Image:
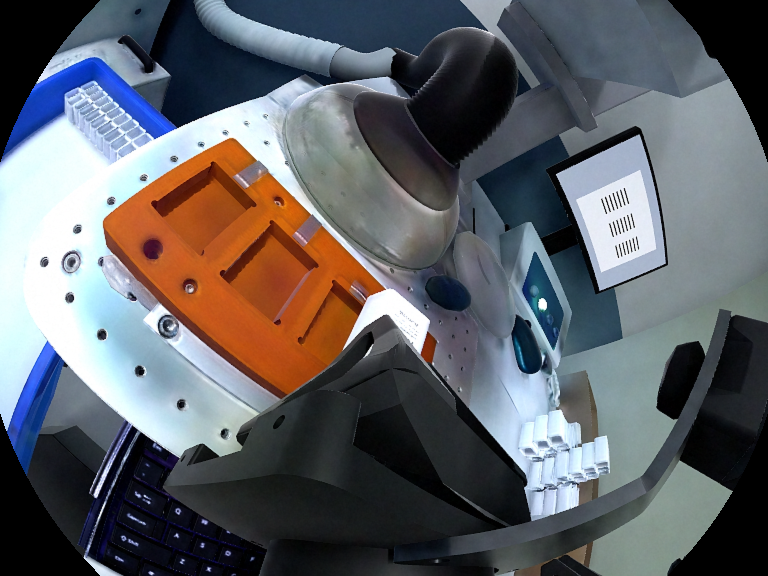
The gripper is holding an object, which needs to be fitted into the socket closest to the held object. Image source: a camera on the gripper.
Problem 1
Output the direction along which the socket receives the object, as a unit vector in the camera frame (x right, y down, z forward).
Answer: [-0.70, 0.33, 0.63]

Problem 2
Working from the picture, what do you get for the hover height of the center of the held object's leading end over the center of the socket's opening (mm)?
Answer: 11.3 mm

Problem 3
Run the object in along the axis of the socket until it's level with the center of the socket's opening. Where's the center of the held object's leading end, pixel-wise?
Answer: (359, 349)

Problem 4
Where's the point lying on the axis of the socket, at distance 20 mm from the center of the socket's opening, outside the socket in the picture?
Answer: (364, 319)

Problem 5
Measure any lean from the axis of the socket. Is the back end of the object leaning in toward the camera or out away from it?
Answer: toward

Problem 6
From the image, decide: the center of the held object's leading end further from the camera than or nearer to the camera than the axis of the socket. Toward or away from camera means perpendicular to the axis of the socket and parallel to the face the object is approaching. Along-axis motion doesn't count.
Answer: further

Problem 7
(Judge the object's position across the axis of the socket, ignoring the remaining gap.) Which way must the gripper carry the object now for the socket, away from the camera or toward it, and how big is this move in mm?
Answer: Toward the camera, 8.3 mm.

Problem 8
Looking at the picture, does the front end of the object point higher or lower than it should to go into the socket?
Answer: higher

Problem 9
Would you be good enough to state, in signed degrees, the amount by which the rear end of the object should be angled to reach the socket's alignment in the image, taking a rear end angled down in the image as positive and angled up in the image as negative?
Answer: -4.6°

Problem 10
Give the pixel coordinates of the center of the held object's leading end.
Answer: (372, 346)

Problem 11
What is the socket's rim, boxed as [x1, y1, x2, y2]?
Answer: [296, 278, 376, 382]

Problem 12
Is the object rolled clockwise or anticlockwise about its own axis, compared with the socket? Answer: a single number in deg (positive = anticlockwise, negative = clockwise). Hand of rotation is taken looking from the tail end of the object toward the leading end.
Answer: 4.3

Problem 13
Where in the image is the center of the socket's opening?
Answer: (341, 328)

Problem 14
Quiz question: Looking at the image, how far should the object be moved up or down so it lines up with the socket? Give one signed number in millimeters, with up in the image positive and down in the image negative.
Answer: +14.6 mm
